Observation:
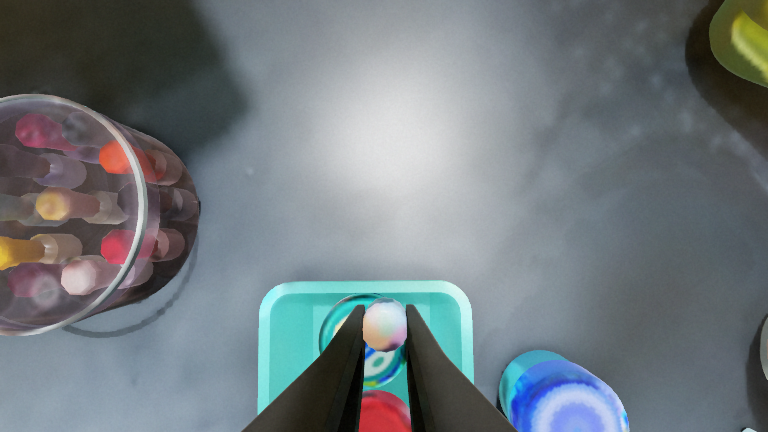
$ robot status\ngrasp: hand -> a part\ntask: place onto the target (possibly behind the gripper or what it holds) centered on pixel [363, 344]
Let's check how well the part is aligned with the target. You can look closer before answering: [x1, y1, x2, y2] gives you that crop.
[320, 180, 540, 400]
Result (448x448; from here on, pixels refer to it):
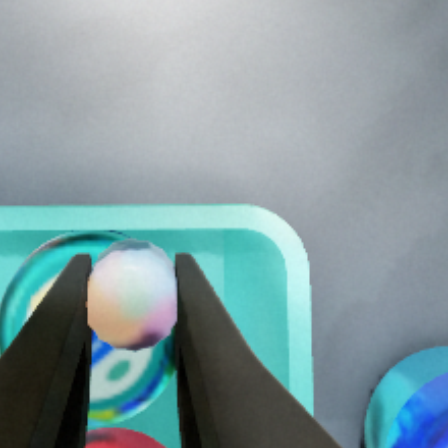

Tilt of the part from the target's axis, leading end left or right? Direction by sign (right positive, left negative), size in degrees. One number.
+0.9

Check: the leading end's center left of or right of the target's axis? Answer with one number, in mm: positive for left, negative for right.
-7

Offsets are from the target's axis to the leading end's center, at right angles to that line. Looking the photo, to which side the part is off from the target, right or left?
Right

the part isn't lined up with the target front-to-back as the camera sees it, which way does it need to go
back, away from the camera

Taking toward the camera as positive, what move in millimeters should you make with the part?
-11 mm

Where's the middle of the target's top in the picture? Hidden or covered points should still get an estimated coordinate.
(88,334)

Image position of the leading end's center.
(133,282)

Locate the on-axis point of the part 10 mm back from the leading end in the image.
(131,301)

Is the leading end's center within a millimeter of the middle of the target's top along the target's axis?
yes

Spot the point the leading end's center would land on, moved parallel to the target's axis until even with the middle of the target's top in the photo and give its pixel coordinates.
(133,282)

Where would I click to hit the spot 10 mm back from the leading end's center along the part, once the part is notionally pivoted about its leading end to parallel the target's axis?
(132,300)
